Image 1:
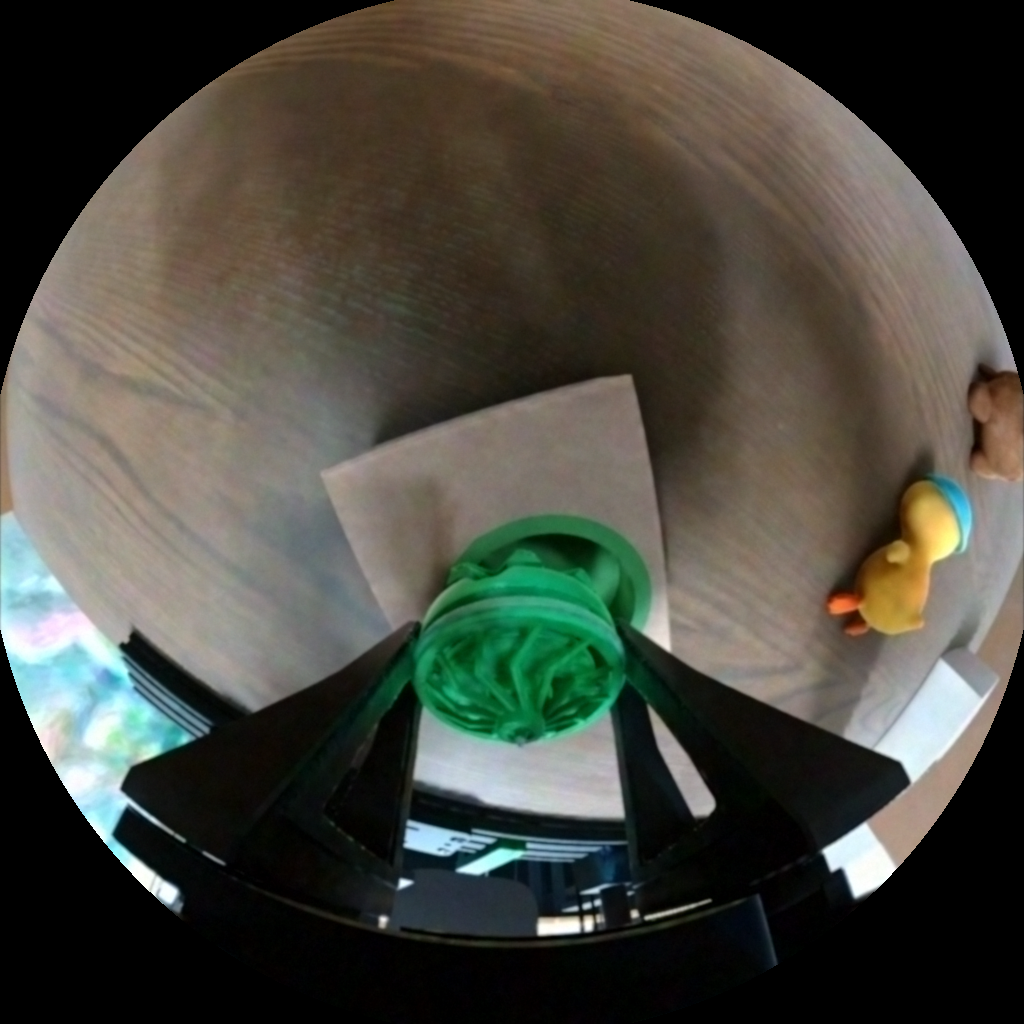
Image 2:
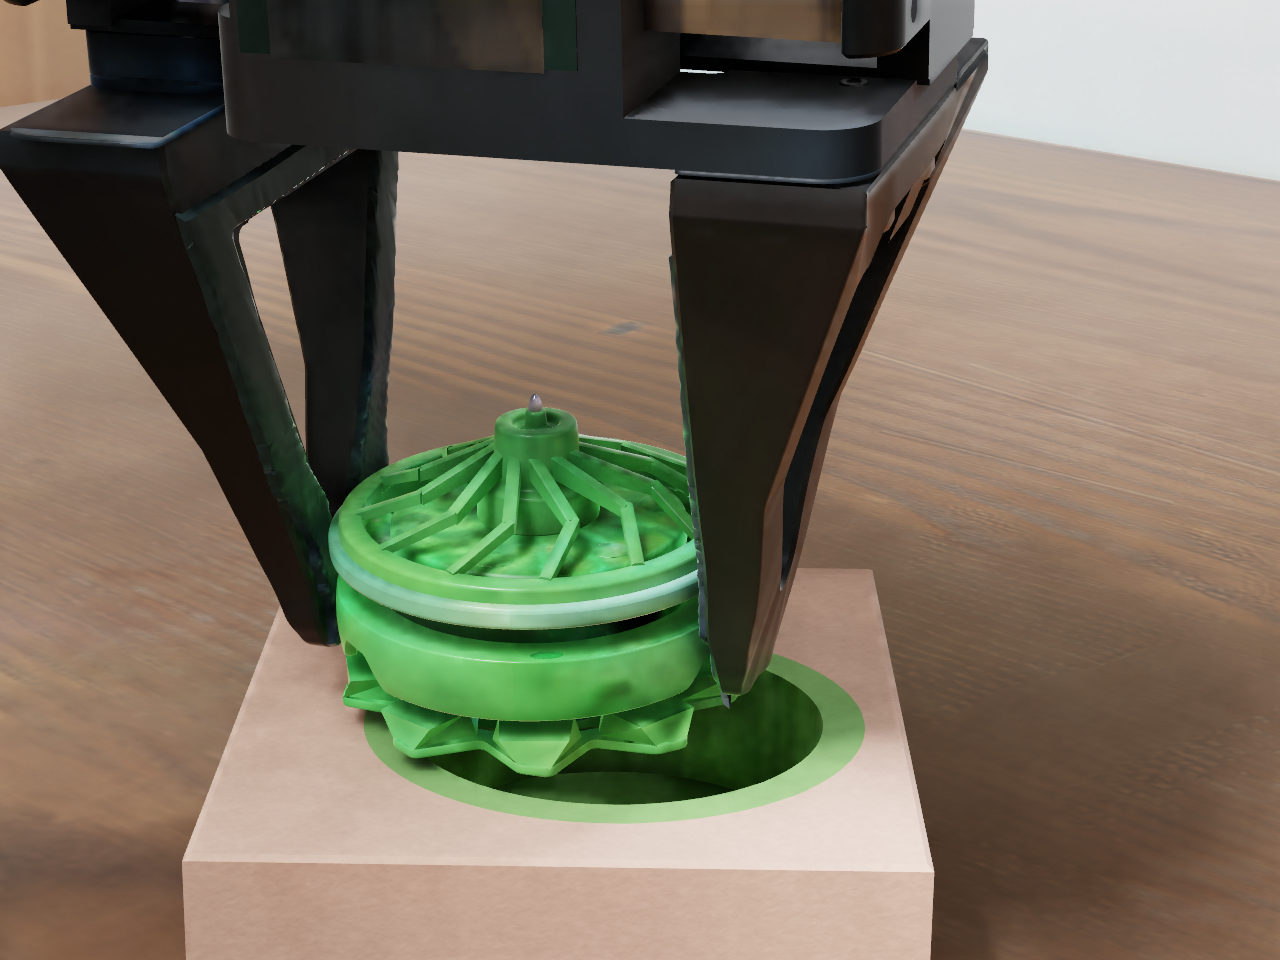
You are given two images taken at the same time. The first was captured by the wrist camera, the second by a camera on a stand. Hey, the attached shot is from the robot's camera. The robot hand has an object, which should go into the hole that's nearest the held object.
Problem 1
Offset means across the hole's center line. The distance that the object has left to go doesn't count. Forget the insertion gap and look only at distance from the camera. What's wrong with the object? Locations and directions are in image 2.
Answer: Too far from the camera.

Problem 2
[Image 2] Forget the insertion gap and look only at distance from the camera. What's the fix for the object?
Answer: Move it toward the camera.

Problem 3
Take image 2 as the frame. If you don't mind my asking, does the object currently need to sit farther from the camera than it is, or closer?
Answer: closer

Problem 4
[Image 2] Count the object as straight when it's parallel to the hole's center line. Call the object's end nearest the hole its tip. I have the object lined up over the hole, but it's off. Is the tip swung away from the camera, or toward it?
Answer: Away from the camera.

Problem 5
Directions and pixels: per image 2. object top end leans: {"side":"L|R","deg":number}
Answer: {"side":"L","deg":2}

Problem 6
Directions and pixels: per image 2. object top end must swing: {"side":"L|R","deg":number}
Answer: {"side":"R","deg":2}

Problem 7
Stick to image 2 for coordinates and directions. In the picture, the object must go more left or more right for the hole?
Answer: More right

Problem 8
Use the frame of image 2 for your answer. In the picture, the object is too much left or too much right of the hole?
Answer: Too much left
